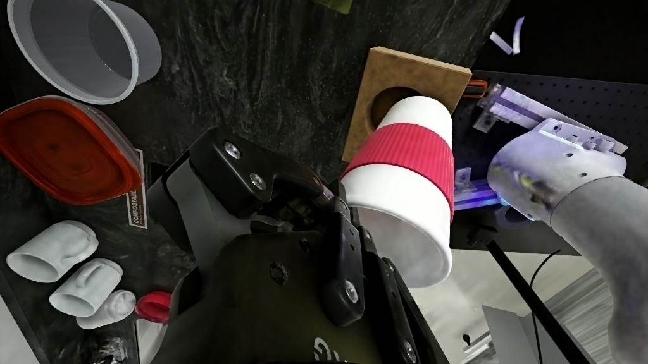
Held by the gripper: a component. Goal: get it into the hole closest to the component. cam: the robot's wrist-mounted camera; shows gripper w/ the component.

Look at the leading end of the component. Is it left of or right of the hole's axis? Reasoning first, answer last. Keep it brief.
Leading end at [416, 125], hole at [396, 120]
Gap along the axis ≈ 7.7 mm
Pushed straight in, it lands at [417, 123]
Its miss has a component of 20.1 px right
Scale that way ≈ 0.92 px/mm
Offset = 20.1 / 0.92 = 21.8 mm
Answer: right
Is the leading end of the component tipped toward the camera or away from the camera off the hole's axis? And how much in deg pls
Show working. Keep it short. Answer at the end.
Leading end at [416, 125]
50 mm back along its center line: [407, 152]
If it were straight, that would be at [410, 142]
The difference has a component of 11.8 px away from the camera
At about 1.04 px/mm, that's 11.8 / 1.04 = 11.3 mm
Its back end leans asin(11.3 / 50) = 13° that way, so its leading end points toward the camera
Answer: 13° toward
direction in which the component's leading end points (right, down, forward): [0.42, -0.66, 0.63]
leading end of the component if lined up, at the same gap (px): [395, 122]
